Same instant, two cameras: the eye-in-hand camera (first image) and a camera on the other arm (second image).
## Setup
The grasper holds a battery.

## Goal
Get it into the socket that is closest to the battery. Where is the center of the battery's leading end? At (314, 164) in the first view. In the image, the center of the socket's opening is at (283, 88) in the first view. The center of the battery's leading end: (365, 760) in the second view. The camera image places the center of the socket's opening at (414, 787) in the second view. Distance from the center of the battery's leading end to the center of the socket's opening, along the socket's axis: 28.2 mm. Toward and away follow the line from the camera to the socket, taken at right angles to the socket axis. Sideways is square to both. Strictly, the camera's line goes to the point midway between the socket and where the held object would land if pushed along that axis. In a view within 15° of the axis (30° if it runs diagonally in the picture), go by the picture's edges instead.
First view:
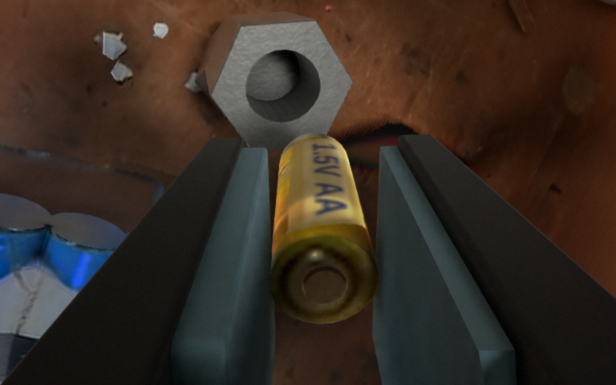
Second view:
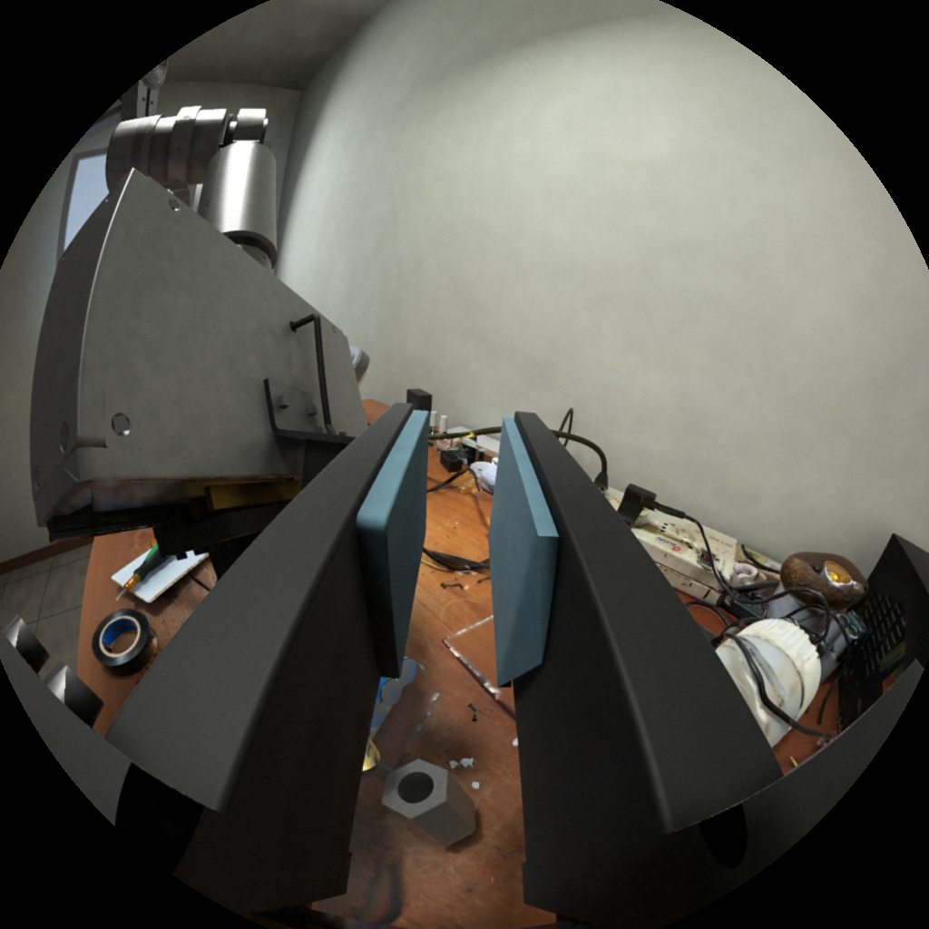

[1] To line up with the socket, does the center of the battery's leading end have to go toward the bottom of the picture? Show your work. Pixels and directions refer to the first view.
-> Leading end at (314, 164), socket at (283, 88)
Gap along the axis ≈ 28.2 mm
Pushed straight in, it lands at (289, 130)
Its miss has a component of 41.6 px toward the bottom of the picture
Scale that way ≈ 3.92 px/mm
Offset = 41.6 / 3.92 = 10.6 mm
Answer: No

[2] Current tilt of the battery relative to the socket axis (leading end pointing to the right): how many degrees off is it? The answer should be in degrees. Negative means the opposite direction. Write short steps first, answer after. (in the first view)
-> Leading end at (314, 164)
30 mm back along its center line: (320, 232)
If it were straight, that would be at (356, 226)
The difference has a component of 35.8 px to the left
At about 6.33 px/mm, that's 35.8 / 6.33 = 5.7 mm
Its tail end leans asin(5.7 / 30) = 11° that way, so its leading end points to the right
Answer: 11

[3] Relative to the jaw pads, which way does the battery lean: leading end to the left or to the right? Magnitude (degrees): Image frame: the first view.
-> 0 deg

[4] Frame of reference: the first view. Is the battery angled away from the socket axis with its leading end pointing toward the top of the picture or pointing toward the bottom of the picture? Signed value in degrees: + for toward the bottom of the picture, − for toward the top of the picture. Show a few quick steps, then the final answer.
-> Leading end at (314, 164)
30 mm back along its center line: (320, 232)
If it were straight, that would be at (356, 226)
The difference has a component of 4.0 px toward the bottom of the picture
At about 5.88 px/mm, that's 4.0 / 5.88 = 0.7 mm
Its tail end leans asin(0.7 / 30) = 1° that way, so its leading end points toward the top of the picture
Answer: -1

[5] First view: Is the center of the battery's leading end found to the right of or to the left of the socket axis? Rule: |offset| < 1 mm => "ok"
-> Right

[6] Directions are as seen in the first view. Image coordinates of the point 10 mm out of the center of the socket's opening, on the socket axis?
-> (290, 96)

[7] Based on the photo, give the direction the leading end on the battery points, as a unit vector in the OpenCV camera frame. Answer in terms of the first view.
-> [-0.02, -0.39, 0.92]

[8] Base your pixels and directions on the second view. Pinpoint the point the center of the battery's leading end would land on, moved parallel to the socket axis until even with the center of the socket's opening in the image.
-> (393, 789)

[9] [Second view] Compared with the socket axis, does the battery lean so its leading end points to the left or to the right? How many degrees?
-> 7 deg left
